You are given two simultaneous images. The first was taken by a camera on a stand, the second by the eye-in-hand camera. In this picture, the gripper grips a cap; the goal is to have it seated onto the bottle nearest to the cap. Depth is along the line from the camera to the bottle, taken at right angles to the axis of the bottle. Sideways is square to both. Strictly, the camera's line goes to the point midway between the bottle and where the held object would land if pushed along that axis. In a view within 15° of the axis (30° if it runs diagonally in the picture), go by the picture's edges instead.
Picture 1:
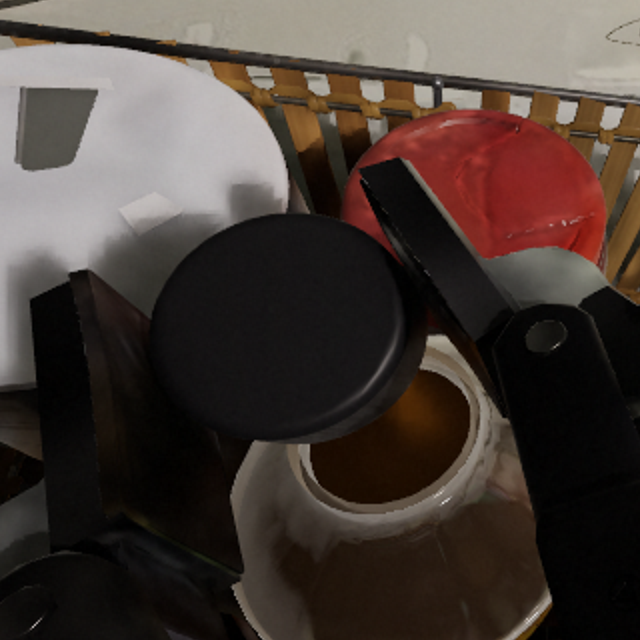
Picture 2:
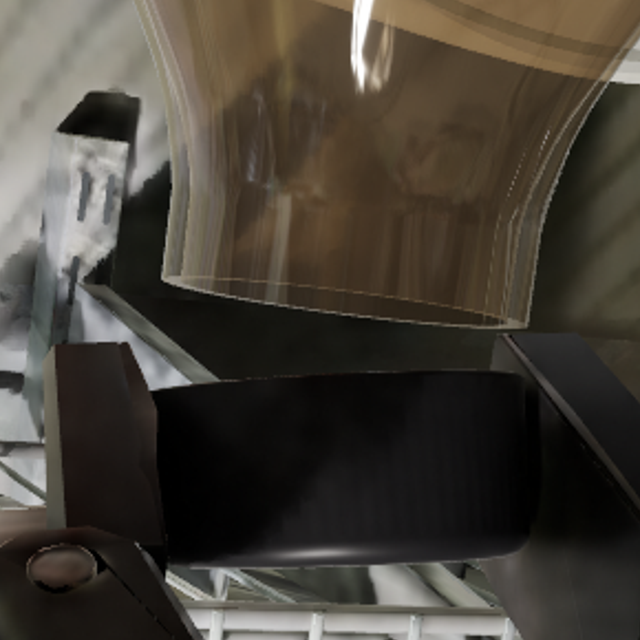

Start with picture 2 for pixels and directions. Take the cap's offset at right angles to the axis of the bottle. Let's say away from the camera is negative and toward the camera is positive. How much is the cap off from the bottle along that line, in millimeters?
-14 mm
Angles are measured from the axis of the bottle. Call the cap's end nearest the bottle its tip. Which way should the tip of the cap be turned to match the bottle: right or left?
Right
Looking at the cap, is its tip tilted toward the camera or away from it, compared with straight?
away
